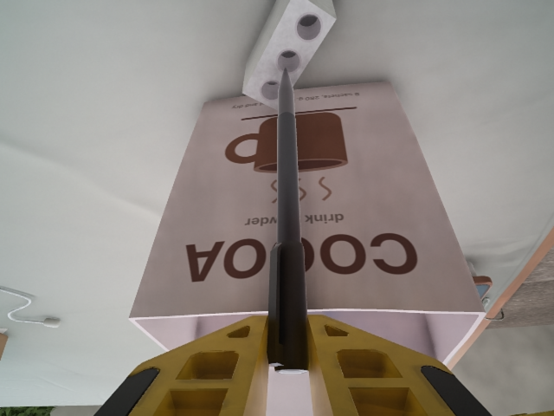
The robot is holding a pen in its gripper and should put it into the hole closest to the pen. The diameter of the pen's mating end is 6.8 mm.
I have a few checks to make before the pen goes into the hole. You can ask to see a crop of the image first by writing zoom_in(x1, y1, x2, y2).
zoom_in(240, 30, 340, 130)
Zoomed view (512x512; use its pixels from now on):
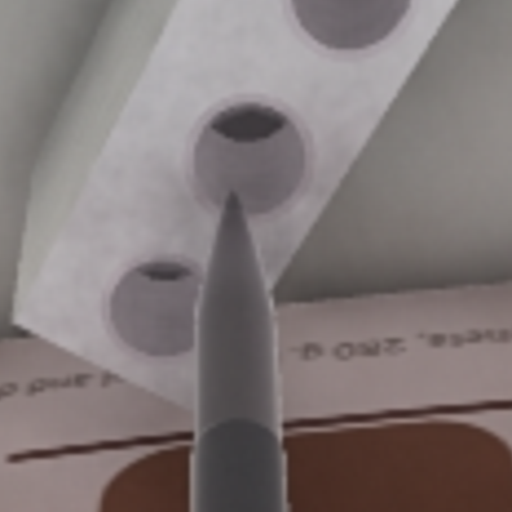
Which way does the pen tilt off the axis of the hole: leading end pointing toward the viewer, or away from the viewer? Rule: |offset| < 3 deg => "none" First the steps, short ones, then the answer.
If it were straight, the pen would be seen about 27° from end-on
It's seen about 32° from end-on
Its back end leans 32 - 27 = 5° away from the viewer, so its leading end points toward the viewer
Answer: Toward
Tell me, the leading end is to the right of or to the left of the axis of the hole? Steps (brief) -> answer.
Leading end at [232, 193], hole at [249, 161]
Gap along the axis ≈ 0.0 mm
Pushed straight in, it lands at [232, 193]
Its miss has a component of 17.3 px to the left
Scale that way ≈ 9.41 px/mm
Offset = 17.3 / 9.41 = 1.8 mm
Answer: Left
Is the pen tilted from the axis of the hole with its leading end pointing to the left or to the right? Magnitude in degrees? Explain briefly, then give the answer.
Leading end at [232, 193]
30 mm back along its center line: [235, 374]
If it were straight, that would be at [233, 352]
The difference has a component of 0.8 px to the right
At about 10.42 px/mm, that's 0.8 / 10.42 = 0.1 mm
Its back end leans asin(0.1 / 30) = 0° that way
Answer: 0 deg
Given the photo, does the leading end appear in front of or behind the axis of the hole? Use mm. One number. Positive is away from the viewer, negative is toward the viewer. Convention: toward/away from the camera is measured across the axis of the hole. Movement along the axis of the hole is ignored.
3.4
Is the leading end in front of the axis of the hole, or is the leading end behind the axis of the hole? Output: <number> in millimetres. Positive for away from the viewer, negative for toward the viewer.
3.4
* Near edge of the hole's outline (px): [248, 103]
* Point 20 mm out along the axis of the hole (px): [251, 262]
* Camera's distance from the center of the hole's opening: 18.5 cm
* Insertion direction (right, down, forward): [0.01, -0.78, 0.62]
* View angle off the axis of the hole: 26 deg
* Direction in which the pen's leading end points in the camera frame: [0.01, -0.83, 0.56]
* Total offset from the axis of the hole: 3.8 mm
